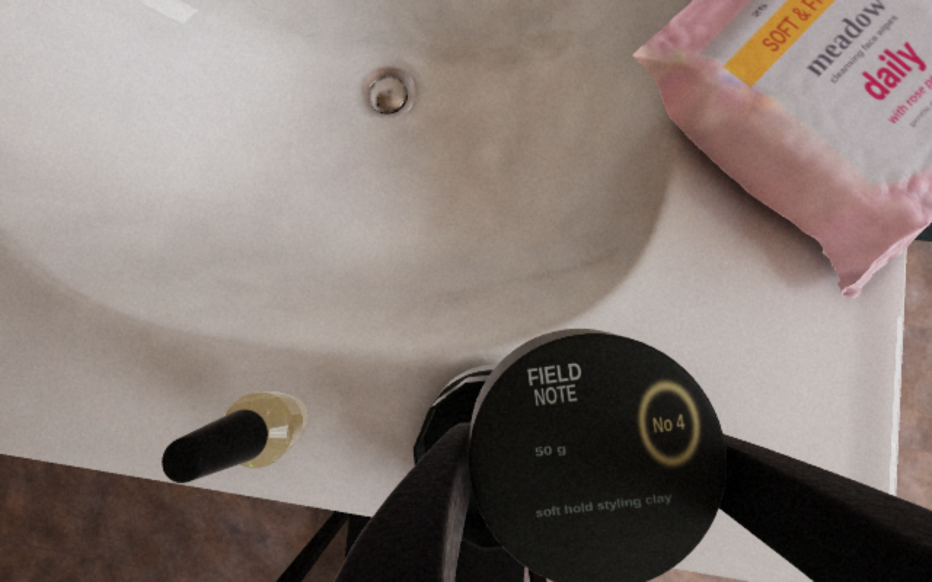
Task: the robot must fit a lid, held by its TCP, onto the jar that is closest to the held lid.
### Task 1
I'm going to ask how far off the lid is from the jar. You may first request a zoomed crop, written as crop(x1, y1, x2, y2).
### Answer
crop(290, 62, 810, 582)
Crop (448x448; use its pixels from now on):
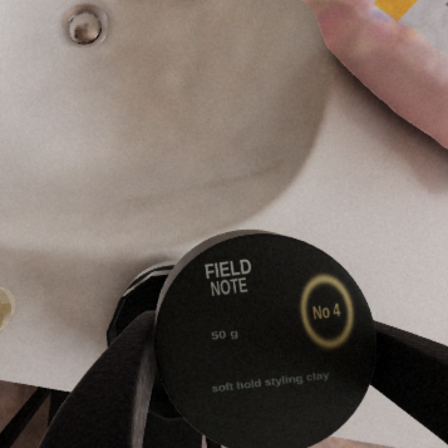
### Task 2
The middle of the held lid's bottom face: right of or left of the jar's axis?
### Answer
right
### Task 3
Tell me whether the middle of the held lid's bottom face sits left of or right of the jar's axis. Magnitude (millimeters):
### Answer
32 mm right
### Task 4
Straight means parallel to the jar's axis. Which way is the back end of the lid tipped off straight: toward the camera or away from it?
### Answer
The back end is tipped away from the camera.
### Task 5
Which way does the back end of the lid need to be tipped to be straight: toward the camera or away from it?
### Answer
The back end needs to be tipped toward the camera.
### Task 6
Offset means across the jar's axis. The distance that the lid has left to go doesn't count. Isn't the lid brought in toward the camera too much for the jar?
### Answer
Yes
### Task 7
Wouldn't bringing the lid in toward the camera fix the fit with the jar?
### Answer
No
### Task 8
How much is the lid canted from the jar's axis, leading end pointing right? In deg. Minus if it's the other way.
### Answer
-0.9
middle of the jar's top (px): (177, 345)
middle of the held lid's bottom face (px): (249, 323)
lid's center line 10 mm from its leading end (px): (256, 333)
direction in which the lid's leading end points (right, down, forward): [0.03, 0.01, 1.00]
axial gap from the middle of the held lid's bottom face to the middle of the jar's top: 21 mm
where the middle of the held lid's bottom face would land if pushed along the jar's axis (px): (238, 309)
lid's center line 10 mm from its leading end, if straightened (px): (255, 331)
